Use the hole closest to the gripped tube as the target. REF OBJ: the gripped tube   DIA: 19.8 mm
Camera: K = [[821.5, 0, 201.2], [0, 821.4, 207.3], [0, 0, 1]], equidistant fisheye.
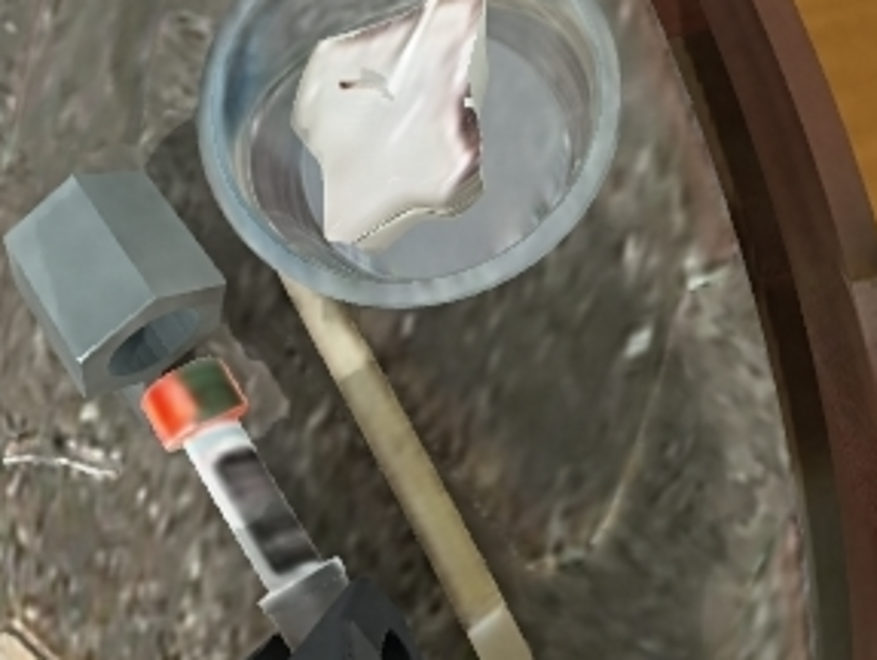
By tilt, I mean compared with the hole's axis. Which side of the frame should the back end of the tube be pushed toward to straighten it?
Right
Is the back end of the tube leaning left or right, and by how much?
Left, 4°
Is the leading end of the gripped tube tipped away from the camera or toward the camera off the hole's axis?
Toward
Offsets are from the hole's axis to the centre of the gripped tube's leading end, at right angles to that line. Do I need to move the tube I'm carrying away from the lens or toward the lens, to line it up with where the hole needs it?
I need to move it toward the lens.
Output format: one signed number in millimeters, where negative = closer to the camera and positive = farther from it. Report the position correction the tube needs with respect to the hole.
-8
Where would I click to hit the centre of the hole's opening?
[154, 343]
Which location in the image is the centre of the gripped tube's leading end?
[179, 378]
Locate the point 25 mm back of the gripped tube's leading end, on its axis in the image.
[237, 477]
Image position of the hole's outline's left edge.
[109, 373]
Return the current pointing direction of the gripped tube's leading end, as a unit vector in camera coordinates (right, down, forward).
[-0.49, -0.78, 0.39]
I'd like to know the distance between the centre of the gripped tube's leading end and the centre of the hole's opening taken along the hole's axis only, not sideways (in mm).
7
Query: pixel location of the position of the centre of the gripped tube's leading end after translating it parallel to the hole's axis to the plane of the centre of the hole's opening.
[162, 353]
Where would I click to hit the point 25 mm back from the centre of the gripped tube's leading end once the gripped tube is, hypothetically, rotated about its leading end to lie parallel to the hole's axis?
[244, 471]
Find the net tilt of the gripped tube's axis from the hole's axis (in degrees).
6
